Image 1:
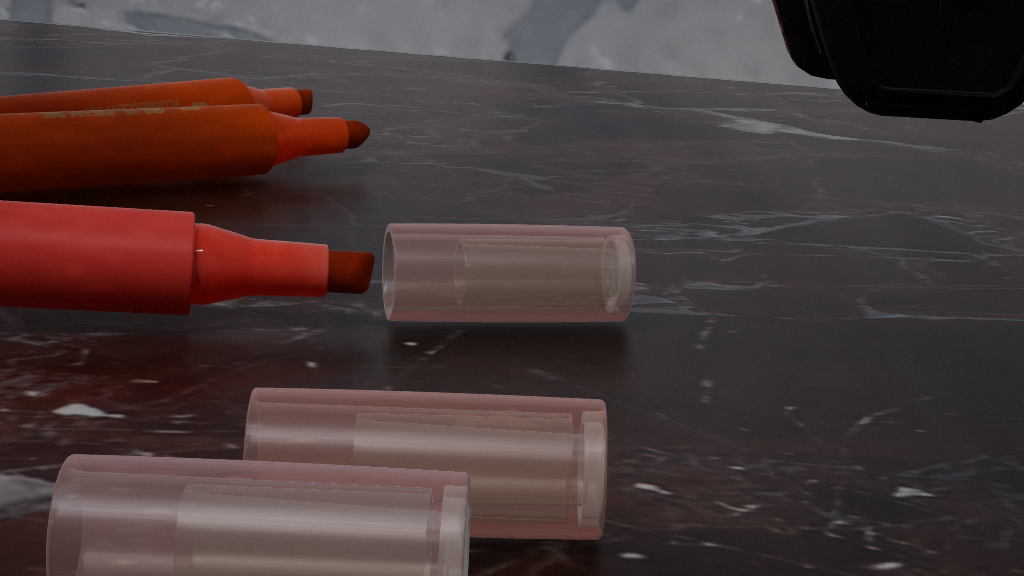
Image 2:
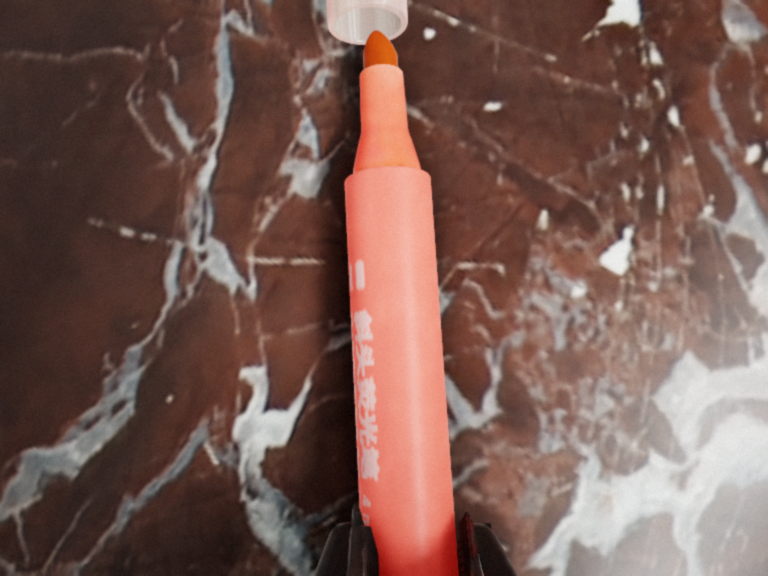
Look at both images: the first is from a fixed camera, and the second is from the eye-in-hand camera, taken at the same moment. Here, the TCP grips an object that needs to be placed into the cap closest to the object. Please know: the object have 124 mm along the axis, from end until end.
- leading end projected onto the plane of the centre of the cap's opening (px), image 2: (378, 24)
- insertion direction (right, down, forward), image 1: [0.98, 0.00, 0.20]
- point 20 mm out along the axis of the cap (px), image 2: (374, 135)
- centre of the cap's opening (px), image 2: (367, 25)
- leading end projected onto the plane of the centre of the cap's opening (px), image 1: (390, 273)
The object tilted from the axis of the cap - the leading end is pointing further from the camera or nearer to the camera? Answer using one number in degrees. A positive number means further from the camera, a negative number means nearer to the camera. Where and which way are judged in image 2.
2.9
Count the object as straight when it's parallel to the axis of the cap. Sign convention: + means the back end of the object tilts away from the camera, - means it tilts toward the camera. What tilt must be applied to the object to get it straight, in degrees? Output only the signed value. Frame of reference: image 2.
+2.9
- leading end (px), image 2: (379, 37)
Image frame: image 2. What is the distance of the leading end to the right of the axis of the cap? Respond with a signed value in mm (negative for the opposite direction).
1.9
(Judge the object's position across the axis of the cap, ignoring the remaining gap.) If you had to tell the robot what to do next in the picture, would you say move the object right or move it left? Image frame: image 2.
I'd say move it left.
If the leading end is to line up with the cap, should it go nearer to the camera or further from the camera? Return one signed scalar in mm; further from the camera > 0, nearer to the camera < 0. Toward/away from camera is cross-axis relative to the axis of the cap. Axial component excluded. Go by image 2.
0.2
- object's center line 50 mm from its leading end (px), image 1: (19, 254)
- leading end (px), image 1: (373, 273)
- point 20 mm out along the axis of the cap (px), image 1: (250, 271)
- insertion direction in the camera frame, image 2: [-0.06, -0.99, 0.08]
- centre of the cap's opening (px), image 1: (388, 272)
